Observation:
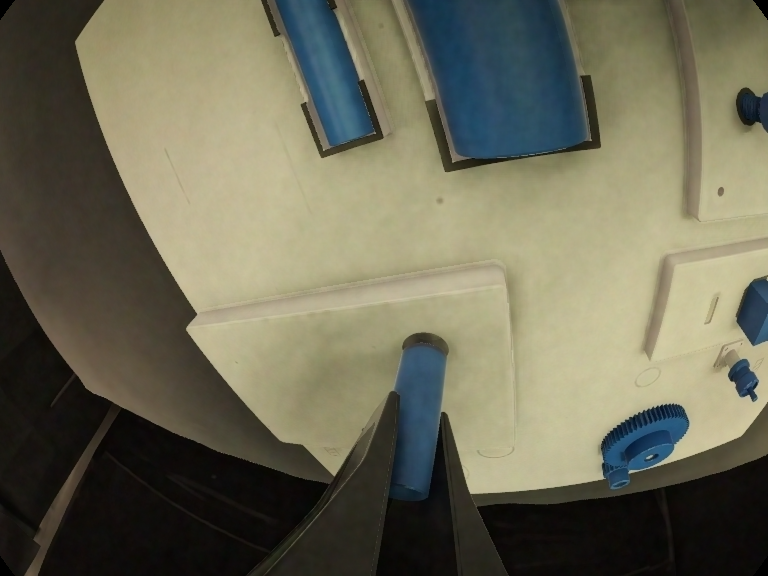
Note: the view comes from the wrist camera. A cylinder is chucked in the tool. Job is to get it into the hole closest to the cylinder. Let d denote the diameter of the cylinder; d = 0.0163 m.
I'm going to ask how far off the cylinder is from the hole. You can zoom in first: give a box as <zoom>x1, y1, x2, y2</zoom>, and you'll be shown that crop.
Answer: <zoom>300, 280, 550, 530</zoom>
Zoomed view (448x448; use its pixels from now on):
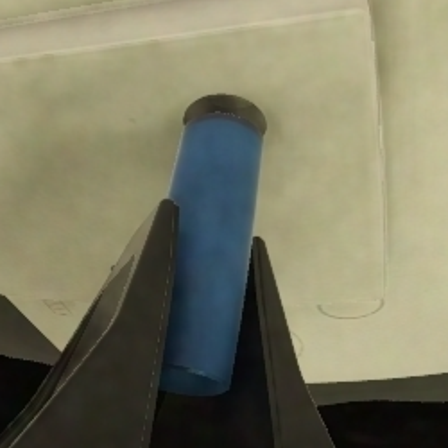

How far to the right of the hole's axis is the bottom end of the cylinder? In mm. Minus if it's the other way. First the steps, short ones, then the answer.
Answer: Leading end at [222, 138], hole at [224, 124]
Gap along the axis ≈ 4.1 mm
Pushed straight in, it lands at [225, 123]
Its miss has a component of 0.2 px to the right
Scale that way ≈ 4.92 px/mm
Offset = 0.2 / 4.92 = 0.0 mm
So: 0.0

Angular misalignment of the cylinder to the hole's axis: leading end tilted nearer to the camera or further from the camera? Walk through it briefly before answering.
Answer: Leading end at [222, 138]
30 mm back along its center line: [198, 274]
If it were straight, that would be at [201, 269]
The difference has a component of 5.7 px further from the camera
At about 2.88 px/mm, that's 5.7 / 2.88 = 2.0 mm
Its rear end leans asin(2.0 / 30) = 4° that way, so its leading end points nearer to the camera
So: nearer

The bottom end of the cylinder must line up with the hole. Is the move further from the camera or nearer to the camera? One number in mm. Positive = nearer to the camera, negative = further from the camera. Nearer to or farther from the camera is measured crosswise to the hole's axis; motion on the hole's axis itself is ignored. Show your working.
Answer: Leading end at [222, 138], hole at [224, 124]
Gap along the axis ≈ 4.1 mm
Pushed straight in, it lands at [225, 123]
Its miss has a component of 1.3 px nearer to the camera
Scale that way ≈ 3.41 px/mm
Offset = 1.3 / 3.41 = 0.4 mm
So: -0.4

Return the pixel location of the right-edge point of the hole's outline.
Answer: [265, 130]

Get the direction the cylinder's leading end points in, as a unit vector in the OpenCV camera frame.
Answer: [0.21, -0.62, 0.75]

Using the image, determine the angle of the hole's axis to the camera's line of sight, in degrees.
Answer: 46 deg
